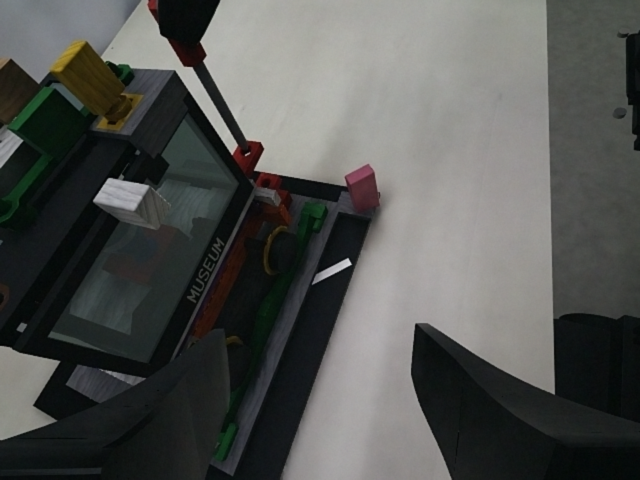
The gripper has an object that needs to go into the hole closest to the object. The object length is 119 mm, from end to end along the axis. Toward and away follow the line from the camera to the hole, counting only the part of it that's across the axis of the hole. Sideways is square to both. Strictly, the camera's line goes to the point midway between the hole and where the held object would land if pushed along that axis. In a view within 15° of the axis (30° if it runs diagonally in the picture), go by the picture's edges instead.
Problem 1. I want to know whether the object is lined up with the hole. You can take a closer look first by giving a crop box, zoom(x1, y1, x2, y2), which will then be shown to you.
zoom(180, 80, 280, 180)
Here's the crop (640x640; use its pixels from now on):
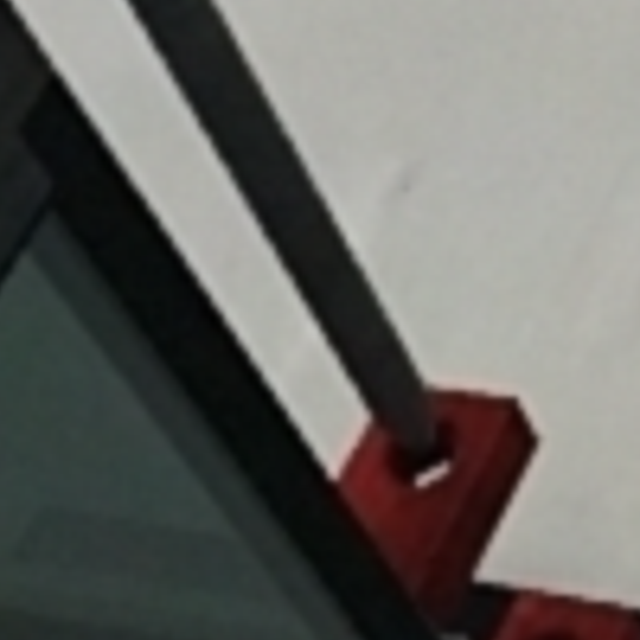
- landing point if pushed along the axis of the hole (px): (431,458)
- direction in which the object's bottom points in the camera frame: [0.22, 0.47, 0.86]
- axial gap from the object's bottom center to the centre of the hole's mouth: 2.9 mm
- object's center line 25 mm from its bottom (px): (341,300)
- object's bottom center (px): (422,443)
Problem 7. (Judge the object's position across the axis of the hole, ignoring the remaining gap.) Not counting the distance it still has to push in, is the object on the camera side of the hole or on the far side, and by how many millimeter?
On the camera side, 2.2 mm.
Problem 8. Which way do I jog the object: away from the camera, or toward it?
away
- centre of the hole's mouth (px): (418,452)
